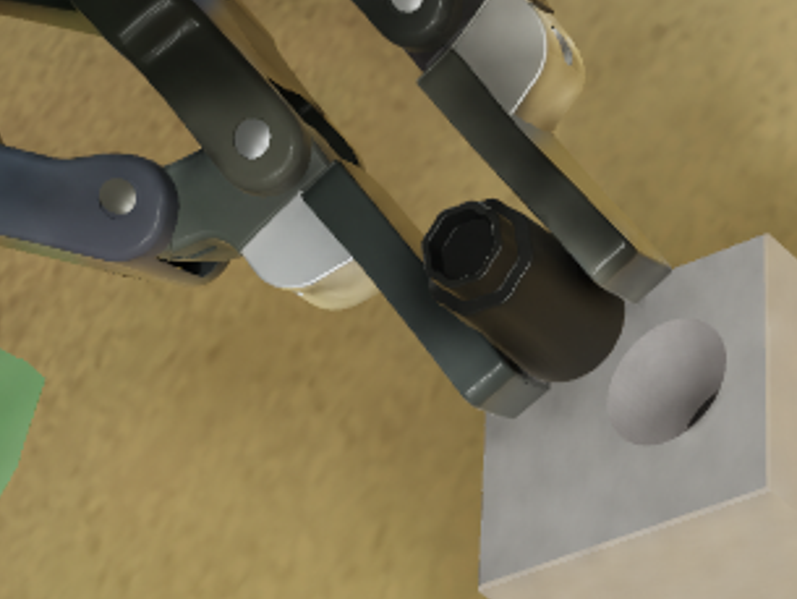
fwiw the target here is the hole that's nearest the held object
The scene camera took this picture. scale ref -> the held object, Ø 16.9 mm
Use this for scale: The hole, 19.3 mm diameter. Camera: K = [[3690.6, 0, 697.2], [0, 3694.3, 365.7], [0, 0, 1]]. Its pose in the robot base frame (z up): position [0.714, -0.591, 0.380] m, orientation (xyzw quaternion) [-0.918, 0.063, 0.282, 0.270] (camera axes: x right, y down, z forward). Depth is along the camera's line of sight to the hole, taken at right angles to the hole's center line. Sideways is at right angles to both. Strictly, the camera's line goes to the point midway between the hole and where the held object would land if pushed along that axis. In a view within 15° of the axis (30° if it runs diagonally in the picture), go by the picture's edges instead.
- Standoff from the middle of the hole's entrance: 20.5 mm
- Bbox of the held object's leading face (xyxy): [510, 261, 626, 383]
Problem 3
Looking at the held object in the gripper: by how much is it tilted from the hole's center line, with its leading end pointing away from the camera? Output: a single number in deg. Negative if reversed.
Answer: +14
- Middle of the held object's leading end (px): (567, 322)
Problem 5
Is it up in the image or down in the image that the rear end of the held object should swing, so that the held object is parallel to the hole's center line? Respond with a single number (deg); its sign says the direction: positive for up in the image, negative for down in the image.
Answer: +2
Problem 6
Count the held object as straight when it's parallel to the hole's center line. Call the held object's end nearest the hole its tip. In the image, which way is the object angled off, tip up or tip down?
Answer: Tip up
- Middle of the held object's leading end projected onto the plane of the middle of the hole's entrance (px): (655, 393)
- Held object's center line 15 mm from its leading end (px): (514, 282)
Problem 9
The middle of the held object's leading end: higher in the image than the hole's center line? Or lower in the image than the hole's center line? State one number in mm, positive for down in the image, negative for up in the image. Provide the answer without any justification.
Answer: +2.2
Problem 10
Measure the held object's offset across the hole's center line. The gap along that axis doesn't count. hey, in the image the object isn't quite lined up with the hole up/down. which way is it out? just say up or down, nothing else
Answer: down
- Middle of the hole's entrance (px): (666, 381)
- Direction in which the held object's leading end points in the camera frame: [0.43, 0.32, 0.84]
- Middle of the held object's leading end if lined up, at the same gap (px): (578, 309)
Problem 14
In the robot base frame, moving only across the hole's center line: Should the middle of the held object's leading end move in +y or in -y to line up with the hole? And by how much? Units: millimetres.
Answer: 1.4 mm +y
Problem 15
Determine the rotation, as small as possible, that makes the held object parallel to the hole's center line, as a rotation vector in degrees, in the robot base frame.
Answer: [-11, -8, 0]
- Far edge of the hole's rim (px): (628, 350)
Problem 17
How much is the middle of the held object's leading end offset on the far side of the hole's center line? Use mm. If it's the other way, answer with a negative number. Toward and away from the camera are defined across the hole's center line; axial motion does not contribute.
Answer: +0.1
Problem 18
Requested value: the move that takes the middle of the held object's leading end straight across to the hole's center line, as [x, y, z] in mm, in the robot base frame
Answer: [1.6, 1.4, 0.0]
